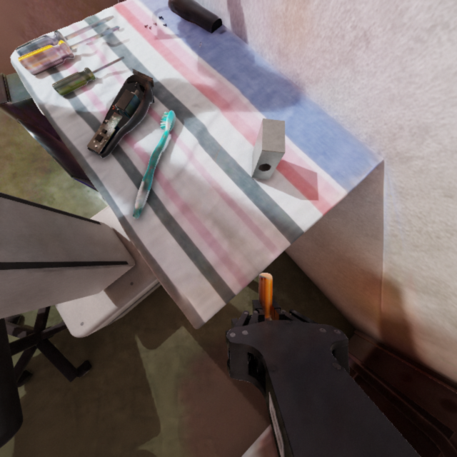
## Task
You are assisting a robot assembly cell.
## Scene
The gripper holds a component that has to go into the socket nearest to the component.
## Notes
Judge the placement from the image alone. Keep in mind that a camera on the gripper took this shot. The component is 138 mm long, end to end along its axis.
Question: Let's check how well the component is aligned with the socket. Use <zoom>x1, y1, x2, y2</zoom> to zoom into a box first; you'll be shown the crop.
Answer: <zoom>170, 130, 390, 350</zoom>
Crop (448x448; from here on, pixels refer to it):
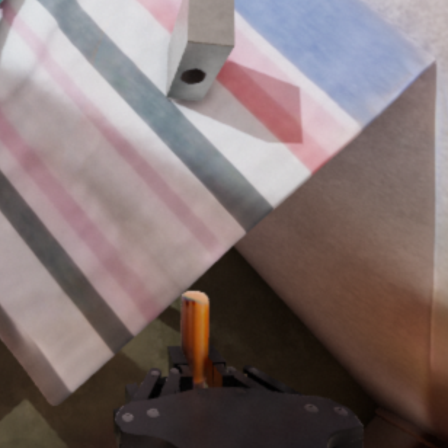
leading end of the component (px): (194, 292)
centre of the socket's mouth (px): (193, 76)
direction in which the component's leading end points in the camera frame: [-0.01, -1.00, -0.04]
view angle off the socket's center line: 55°
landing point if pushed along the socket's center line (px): (198, 74)
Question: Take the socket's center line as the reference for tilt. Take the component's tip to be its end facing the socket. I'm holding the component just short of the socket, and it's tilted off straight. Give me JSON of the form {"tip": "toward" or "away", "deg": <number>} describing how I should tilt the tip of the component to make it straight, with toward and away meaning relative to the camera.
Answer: {"tip": "away", "deg": 15}
